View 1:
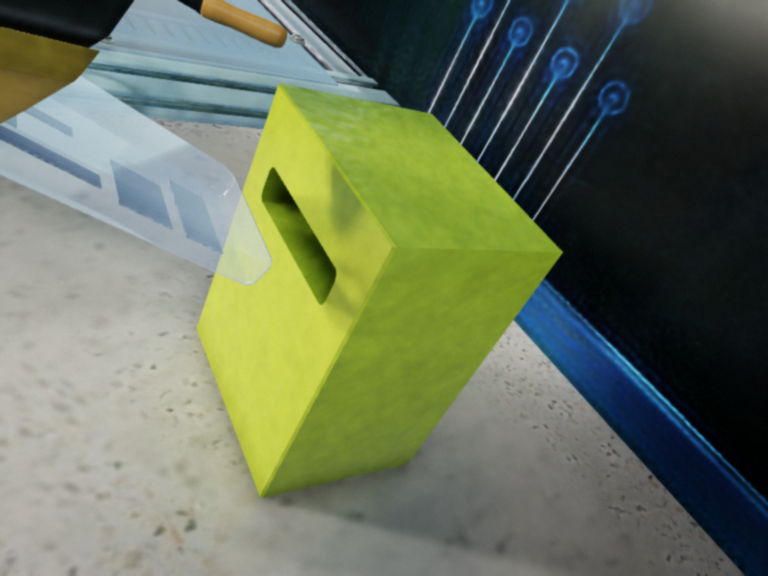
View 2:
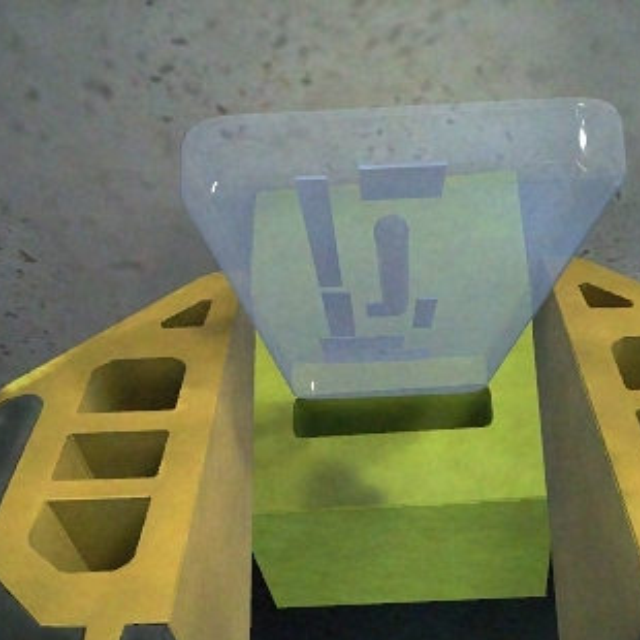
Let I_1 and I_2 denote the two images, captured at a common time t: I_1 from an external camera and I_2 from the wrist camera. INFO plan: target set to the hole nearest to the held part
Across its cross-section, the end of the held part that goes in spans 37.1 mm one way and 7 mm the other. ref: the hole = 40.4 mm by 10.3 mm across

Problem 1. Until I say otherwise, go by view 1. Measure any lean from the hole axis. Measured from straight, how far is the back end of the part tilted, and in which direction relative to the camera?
12.6°, toward the camera

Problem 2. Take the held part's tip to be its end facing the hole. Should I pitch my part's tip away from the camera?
No.

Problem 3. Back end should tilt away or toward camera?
away

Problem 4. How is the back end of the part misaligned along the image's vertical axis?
Tilted up

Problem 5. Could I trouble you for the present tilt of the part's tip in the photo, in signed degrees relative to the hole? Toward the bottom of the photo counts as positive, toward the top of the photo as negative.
+21.8°

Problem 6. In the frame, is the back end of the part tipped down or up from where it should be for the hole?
up
